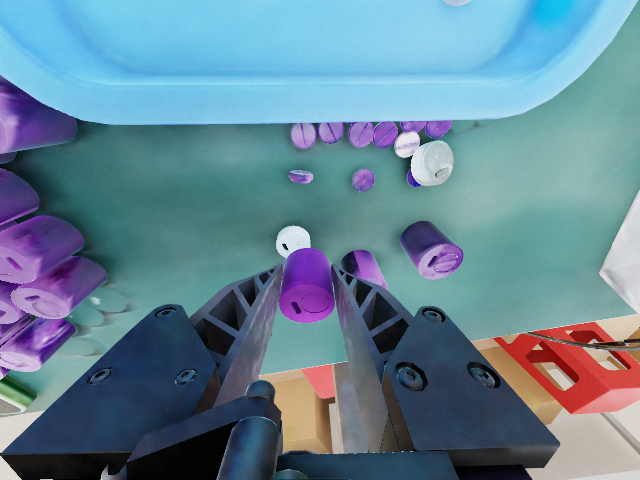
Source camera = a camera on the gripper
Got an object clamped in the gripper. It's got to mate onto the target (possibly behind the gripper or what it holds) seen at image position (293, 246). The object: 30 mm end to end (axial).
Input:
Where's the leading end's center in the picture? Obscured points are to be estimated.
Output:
x=307, y=266
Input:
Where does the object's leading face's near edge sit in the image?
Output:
x=308, y=247
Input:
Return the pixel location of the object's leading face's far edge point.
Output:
x=306, y=282
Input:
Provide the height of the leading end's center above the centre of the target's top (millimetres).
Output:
18.1
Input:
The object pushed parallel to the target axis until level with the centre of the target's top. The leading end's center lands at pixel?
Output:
x=306, y=249
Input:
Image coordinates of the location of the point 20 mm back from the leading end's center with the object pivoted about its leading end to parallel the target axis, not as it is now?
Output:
x=307, y=290
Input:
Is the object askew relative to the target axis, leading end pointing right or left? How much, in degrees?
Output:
1° right
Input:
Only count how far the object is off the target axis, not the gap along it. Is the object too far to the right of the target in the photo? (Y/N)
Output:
Y
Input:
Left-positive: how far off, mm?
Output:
-9.1 mm
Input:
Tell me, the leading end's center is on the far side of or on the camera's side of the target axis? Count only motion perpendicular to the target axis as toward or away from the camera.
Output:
Far side
